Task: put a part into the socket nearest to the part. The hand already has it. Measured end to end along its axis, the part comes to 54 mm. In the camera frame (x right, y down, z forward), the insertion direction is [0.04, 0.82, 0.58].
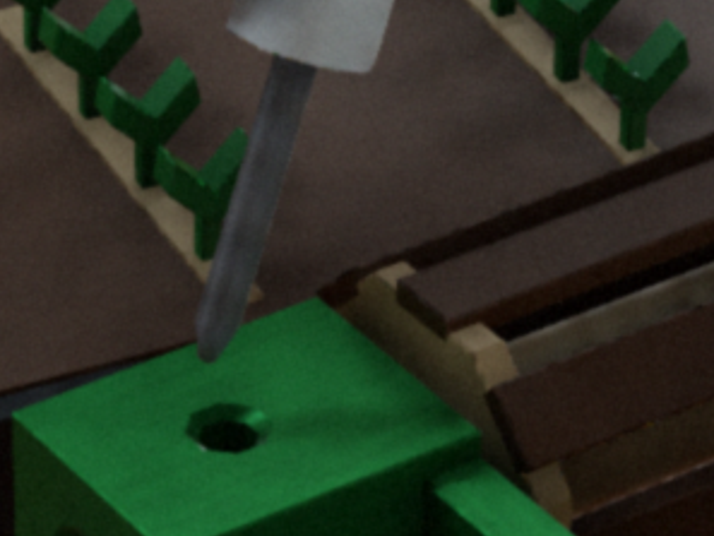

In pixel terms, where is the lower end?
(206, 361)
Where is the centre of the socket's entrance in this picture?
(228, 428)
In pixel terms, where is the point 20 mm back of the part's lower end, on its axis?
(264, 166)
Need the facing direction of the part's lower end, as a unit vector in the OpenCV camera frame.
[-0.26, 0.93, 0.28]
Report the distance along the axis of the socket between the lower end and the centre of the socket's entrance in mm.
6.6 mm
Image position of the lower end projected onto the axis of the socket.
(228, 372)
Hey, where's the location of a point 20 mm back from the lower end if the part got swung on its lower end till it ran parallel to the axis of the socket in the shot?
(205, 186)
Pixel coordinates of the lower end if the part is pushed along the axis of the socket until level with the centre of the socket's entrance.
(206, 417)
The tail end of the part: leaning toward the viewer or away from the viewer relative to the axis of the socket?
away
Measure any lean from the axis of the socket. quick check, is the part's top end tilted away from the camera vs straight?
yes
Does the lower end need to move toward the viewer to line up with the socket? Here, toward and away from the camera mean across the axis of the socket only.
yes
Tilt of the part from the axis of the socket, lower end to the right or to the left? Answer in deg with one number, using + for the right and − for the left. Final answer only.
-16
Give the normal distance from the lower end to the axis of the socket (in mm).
2.8
